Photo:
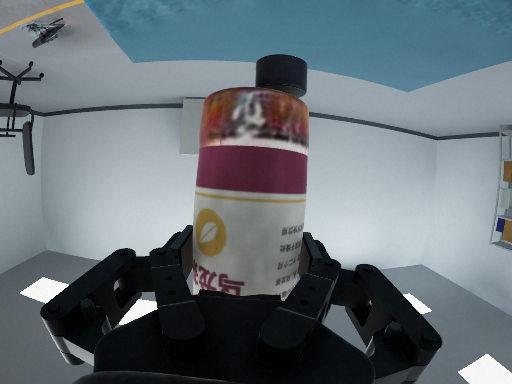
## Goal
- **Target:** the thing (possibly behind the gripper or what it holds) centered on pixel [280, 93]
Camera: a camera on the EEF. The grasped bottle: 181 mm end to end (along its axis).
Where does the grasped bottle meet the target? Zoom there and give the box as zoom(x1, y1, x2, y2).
zoom(130, 40, 350, 260)
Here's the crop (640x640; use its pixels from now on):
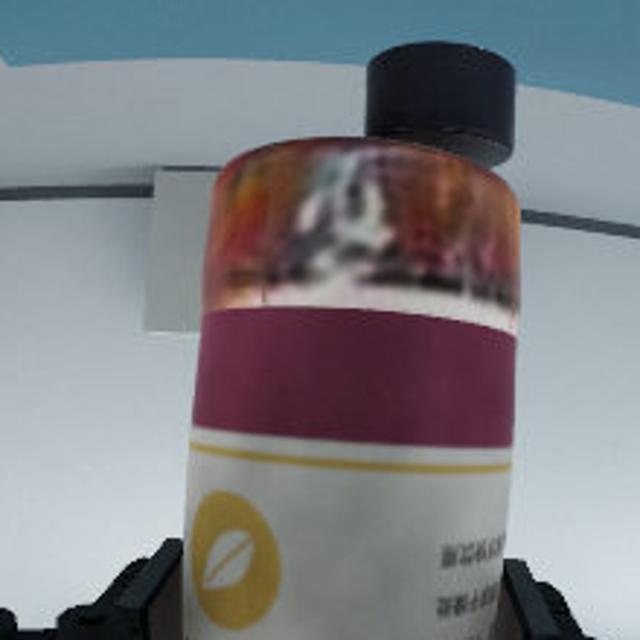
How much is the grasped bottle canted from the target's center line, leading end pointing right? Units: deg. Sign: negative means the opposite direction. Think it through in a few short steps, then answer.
Leading end at (366, 182)
50 mm back along its center line: (349, 423)
If it were straight, that would be at (352, 422)
The difference has a component of 2.2 px left
At about 4.92 px/mm, that's 2.2 / 4.92 = 0.4 mm
Its tail end leans asin(0.4 / 50) = 0° that way
Final answer: 0
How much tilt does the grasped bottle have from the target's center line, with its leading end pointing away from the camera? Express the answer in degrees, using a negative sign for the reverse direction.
+3
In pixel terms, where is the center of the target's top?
(438, 155)
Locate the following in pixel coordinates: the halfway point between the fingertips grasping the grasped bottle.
(342, 592)
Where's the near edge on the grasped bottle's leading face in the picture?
(361, 128)
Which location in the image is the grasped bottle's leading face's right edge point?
(509, 193)
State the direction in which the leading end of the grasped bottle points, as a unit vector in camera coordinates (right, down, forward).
[0.07, -1.00, -0.05]
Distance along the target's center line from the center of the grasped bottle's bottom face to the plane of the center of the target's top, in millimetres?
5.4 mm
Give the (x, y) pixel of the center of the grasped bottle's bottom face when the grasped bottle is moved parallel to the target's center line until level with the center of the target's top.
(368, 157)
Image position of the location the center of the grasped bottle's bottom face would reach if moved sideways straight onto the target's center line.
(437, 180)
